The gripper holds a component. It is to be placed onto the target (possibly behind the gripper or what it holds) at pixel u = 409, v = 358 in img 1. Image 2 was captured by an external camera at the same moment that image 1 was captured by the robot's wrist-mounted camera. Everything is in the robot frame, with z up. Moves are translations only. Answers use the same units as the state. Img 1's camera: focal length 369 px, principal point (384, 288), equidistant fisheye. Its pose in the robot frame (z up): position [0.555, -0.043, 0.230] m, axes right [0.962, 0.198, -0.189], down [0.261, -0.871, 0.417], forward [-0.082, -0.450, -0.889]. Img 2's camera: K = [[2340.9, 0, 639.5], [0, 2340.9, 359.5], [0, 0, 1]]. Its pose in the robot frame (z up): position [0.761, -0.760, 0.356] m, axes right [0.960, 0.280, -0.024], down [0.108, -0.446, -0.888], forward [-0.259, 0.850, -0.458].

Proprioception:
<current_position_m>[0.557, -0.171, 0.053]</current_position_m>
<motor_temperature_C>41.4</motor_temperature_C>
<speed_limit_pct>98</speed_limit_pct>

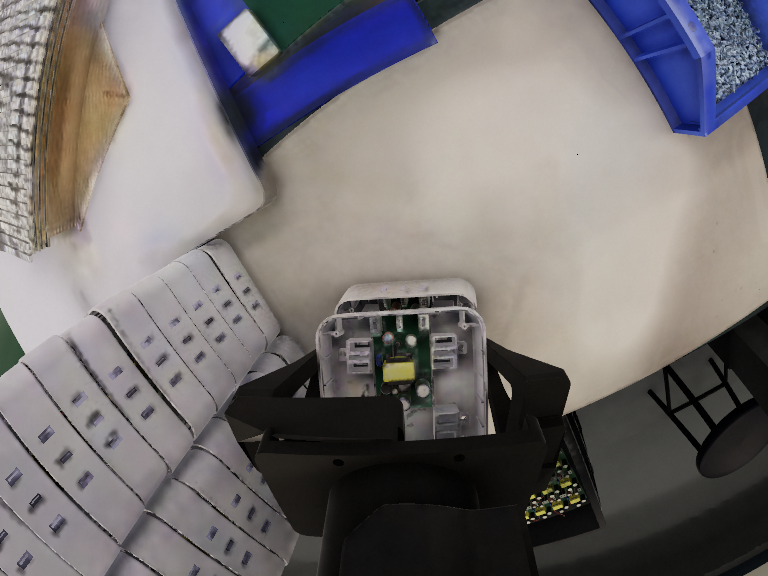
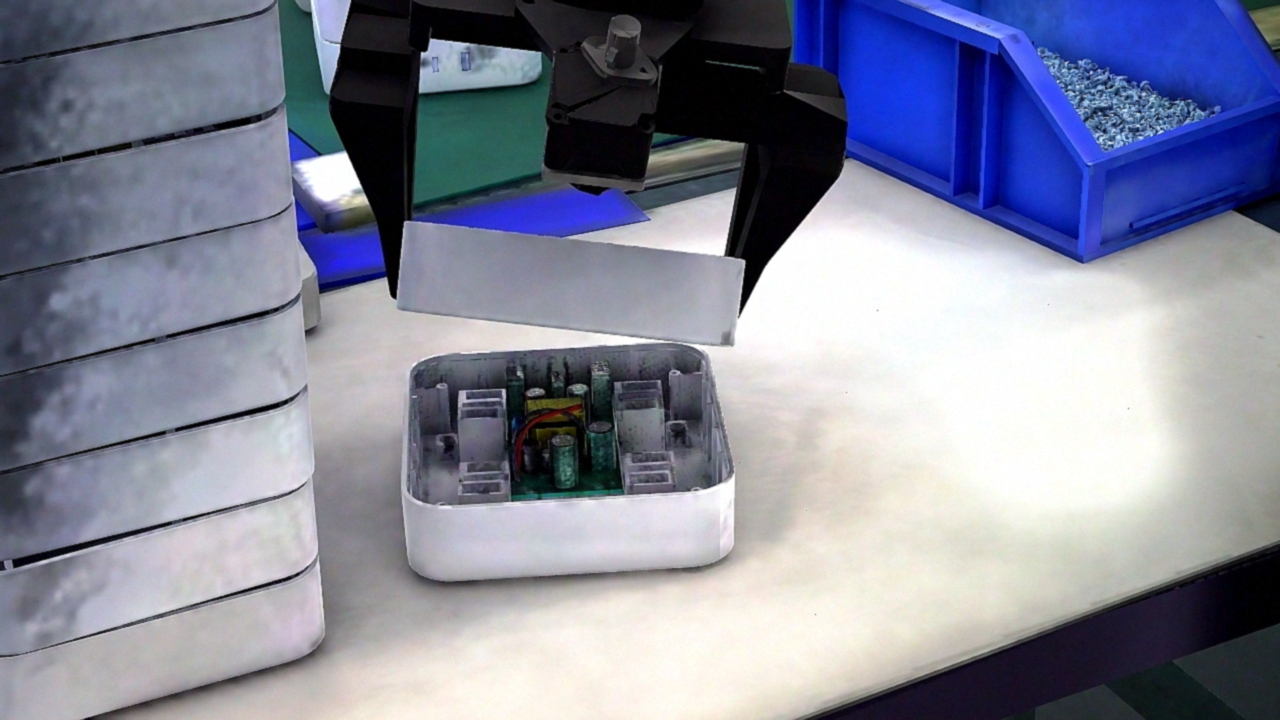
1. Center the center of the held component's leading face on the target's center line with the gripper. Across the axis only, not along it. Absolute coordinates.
[0.556, -0.171, 0.053]
